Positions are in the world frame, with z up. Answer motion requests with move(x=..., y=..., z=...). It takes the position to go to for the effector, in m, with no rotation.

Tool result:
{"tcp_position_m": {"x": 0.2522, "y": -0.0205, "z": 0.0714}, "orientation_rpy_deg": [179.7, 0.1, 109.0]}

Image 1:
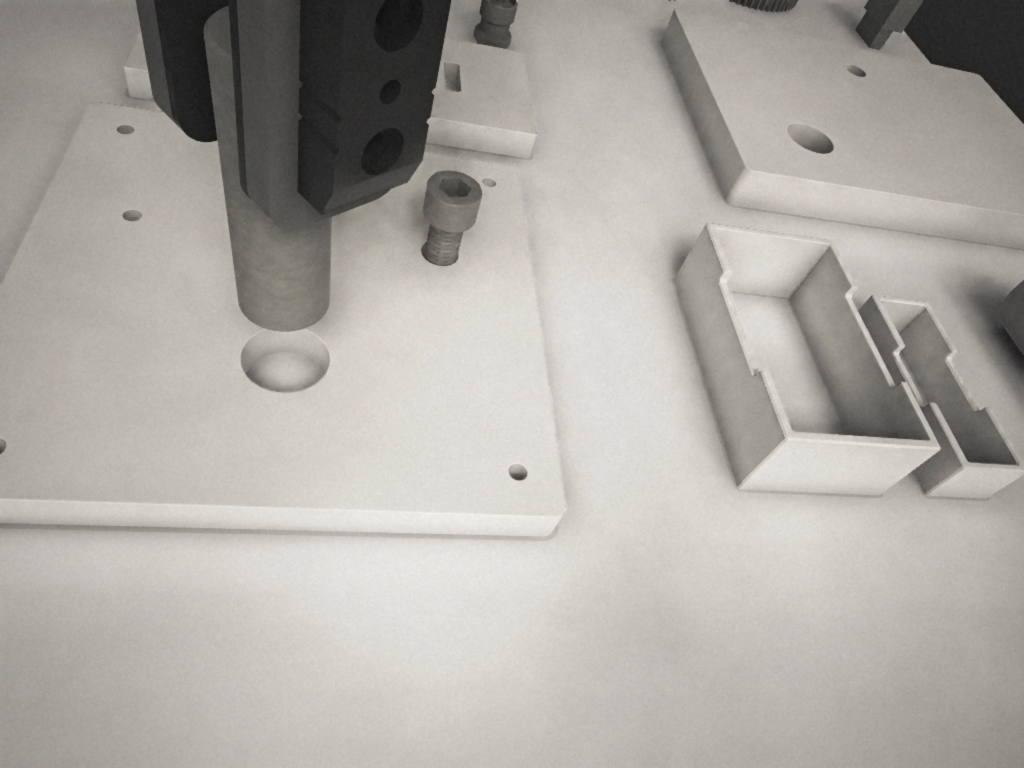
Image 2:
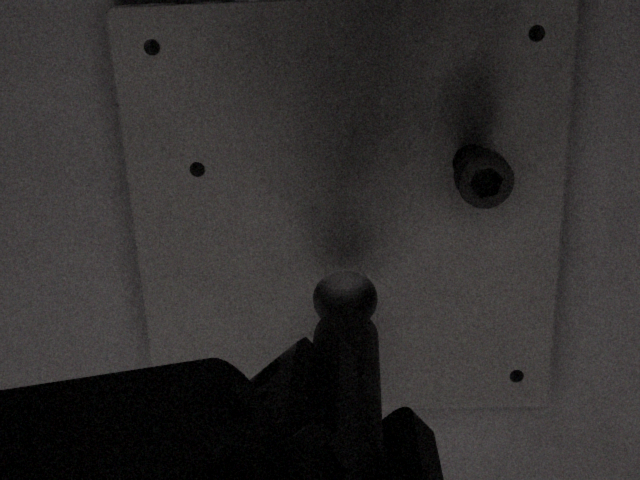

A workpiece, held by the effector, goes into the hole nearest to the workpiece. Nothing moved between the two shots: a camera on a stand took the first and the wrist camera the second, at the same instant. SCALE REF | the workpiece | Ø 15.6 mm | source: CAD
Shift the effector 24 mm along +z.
move(x=0.2522, y=-0.0205, z=0.0954)
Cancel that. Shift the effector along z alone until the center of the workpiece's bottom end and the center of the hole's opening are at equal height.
move(x=0.2522, y=-0.0205, z=0.0529)
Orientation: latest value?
[179.7, 0.1, 109.0]
